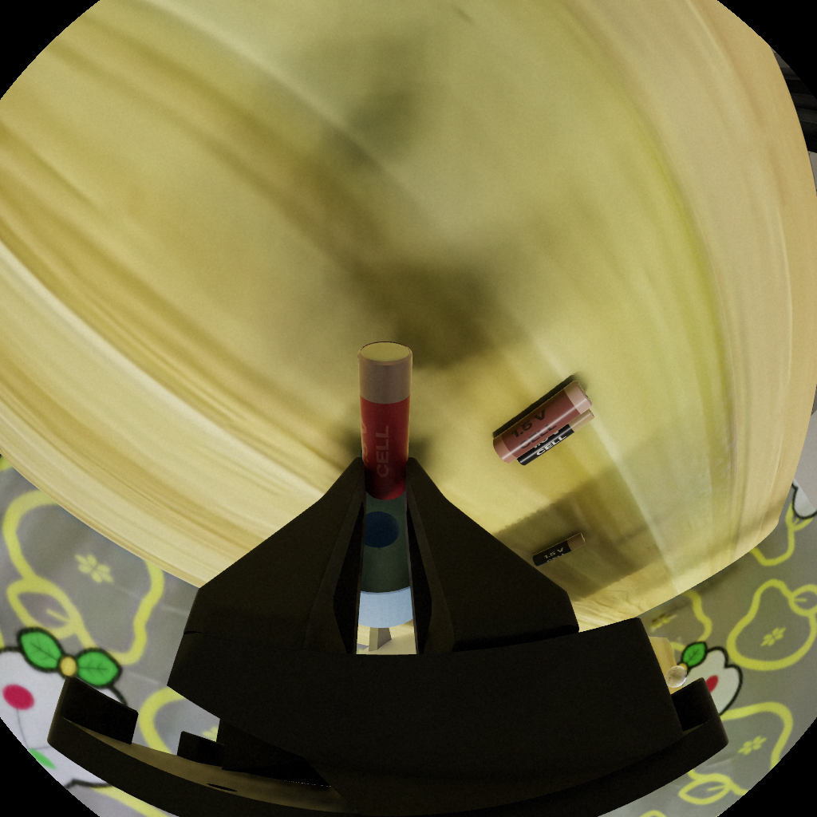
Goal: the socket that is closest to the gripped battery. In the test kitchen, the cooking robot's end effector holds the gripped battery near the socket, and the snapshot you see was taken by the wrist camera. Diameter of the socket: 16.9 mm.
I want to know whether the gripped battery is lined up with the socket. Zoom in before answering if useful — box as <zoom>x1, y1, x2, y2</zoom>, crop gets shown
<zoom>250, 320, 530, 600</zoom>
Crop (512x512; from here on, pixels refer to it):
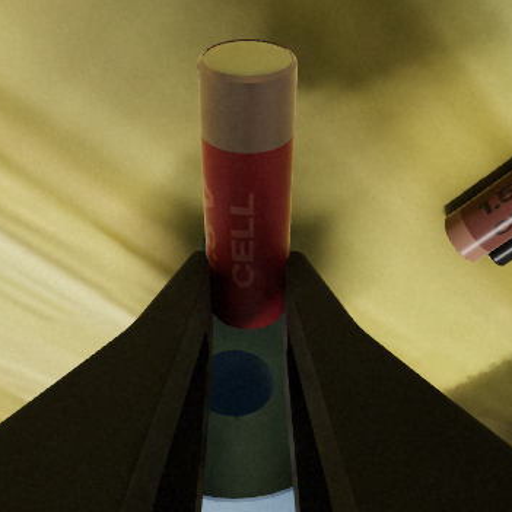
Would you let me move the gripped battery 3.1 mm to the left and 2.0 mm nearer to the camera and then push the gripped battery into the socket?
Not yet. Swing the gripped battery's rear end 6° nearer to the camera, pivoting on its leading end. Then make that move, and slide it straight in.
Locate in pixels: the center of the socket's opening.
(234, 382)
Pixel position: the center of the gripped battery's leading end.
(248, 307)
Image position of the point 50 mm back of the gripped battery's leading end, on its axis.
(247, 59)
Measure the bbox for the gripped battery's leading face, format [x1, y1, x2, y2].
[211, 281, 285, 334]
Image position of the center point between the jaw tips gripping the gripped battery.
(248, 276)
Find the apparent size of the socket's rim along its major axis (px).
79 px
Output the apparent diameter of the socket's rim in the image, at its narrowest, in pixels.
66 px
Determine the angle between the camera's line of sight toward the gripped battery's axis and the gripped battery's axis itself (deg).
44°
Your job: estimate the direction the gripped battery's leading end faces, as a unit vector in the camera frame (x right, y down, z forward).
[-0.04, 0.84, 0.55]
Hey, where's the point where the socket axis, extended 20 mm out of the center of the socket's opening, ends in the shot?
(232, 327)
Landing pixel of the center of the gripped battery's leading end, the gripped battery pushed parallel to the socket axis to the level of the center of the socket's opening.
(248, 374)
